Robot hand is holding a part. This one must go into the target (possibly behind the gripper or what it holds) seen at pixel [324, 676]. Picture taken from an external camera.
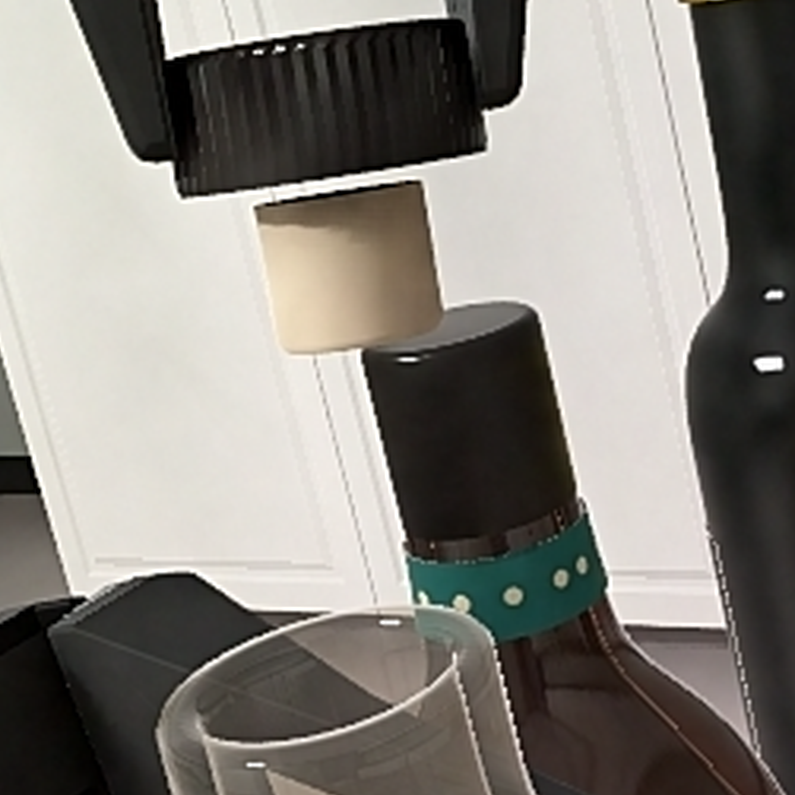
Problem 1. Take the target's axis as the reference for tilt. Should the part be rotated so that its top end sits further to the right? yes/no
no
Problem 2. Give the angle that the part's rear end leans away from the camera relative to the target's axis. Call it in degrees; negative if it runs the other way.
6
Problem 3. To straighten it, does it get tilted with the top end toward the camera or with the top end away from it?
Top toward
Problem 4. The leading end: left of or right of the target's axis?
Right
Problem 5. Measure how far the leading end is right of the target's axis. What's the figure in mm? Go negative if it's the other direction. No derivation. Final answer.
10.5
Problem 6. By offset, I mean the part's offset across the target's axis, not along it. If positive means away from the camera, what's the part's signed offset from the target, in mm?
+12.0 mm
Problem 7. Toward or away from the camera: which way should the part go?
Toward the camera
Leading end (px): [362, 339]
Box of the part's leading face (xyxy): [278, 323, 445, 356]
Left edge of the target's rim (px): [194, 713]
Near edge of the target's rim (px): [333, 730]
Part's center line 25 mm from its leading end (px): [317, 66]
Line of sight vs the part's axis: 84°
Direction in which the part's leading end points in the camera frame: [0.15, 0.98, 0.11]
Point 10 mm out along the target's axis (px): [297, 571]
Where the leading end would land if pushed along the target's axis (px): [426, 598]
